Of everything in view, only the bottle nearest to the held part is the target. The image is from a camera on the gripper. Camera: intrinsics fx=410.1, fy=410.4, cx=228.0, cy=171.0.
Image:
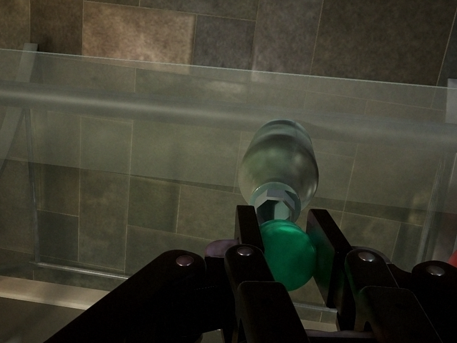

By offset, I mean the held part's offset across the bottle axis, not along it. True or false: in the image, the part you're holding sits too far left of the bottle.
False
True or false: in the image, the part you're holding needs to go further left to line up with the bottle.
True
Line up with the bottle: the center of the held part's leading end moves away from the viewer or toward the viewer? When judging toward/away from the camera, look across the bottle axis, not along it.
Toward
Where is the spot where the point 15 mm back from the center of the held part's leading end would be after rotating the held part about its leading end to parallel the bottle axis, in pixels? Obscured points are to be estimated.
[276, 266]
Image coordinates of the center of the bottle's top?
[273, 216]
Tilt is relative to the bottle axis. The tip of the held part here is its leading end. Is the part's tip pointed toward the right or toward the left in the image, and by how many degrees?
Toward the left, 12°
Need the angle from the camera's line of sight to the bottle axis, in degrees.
21°
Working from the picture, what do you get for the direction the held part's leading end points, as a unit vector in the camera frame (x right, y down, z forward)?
[-0.07, -0.08, 0.99]
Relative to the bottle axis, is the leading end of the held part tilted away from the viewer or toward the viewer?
Away
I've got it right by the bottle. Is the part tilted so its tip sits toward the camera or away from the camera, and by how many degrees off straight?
Tip away from the camera, 11°
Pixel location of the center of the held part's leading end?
[277, 249]
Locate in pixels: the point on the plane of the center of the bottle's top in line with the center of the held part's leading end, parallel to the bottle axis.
[279, 227]
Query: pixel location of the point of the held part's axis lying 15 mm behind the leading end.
[285, 260]
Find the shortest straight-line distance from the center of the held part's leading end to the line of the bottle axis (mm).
6 mm
